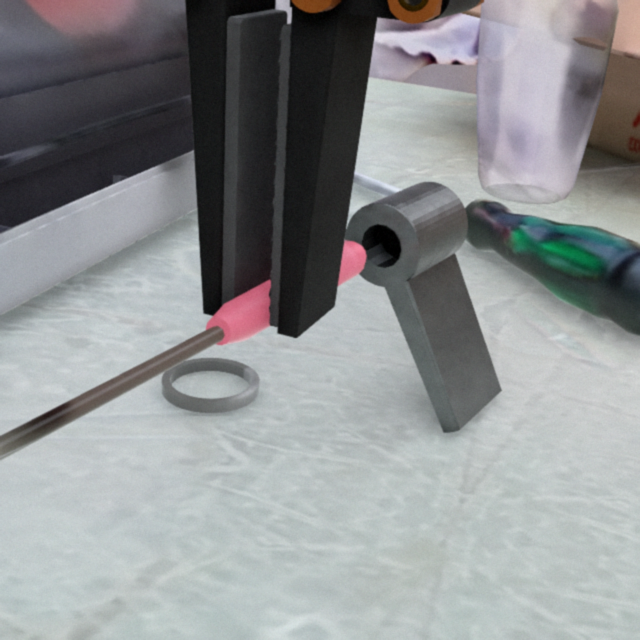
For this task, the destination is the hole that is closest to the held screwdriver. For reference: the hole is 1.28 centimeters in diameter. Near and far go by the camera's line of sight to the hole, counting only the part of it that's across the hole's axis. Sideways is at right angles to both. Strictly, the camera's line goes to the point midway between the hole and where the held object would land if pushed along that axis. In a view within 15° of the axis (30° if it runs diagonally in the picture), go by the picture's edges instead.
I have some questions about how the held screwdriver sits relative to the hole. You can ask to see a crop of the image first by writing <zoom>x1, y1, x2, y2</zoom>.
<zoom>310, 160, 430, 280</zoom>
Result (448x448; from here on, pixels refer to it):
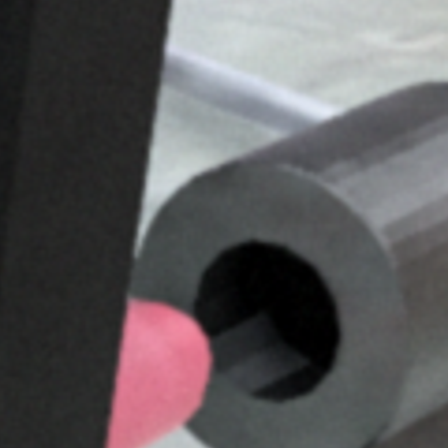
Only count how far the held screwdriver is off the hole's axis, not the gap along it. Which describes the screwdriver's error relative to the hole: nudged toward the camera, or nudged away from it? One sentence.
It's nudged toward the camera.
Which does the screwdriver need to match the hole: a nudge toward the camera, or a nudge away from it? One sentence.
It needs a nudge away from the camera.
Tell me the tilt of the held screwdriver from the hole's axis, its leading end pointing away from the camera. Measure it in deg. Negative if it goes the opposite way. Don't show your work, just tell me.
7
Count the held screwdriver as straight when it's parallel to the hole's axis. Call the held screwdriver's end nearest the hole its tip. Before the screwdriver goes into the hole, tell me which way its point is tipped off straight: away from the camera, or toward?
Away
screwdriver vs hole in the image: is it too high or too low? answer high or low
high
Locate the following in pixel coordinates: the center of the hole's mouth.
[266, 321]
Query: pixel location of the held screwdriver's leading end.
[167, 354]
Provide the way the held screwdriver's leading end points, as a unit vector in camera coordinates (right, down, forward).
[0.44, -0.27, 0.86]
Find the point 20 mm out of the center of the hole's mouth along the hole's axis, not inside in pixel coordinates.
[130, 390]
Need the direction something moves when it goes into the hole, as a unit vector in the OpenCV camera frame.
[0.54, -0.31, 0.78]
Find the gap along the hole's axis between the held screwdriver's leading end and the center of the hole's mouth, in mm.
16
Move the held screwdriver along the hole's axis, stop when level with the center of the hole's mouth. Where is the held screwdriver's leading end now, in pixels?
[273, 302]
